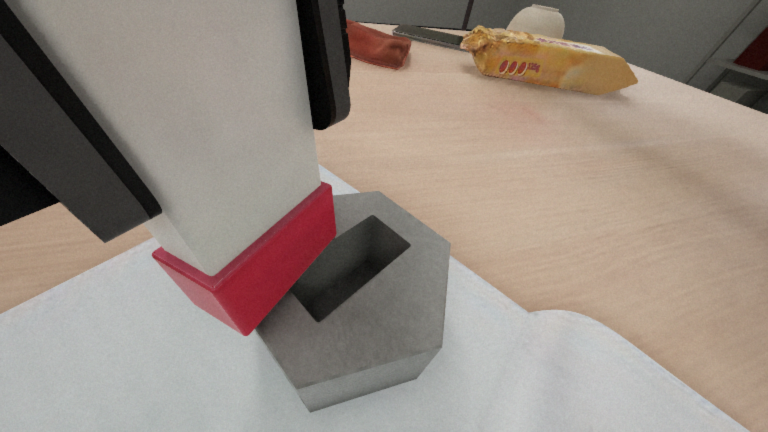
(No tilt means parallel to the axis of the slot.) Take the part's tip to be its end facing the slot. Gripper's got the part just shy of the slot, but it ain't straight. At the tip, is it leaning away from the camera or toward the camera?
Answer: Toward
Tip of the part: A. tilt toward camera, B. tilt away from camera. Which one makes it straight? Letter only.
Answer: B
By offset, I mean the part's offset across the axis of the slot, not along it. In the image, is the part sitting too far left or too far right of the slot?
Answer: Left
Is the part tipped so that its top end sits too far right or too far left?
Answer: left
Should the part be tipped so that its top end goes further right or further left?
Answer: right
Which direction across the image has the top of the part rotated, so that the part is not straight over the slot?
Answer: Left
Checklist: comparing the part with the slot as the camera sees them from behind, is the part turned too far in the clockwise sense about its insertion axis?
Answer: No
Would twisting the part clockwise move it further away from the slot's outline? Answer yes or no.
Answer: No
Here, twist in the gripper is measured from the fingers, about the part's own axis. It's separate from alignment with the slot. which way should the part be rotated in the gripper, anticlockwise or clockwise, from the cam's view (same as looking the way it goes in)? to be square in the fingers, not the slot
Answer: clockwise
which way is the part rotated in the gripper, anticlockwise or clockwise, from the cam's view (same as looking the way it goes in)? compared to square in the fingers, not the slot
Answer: anticlockwise
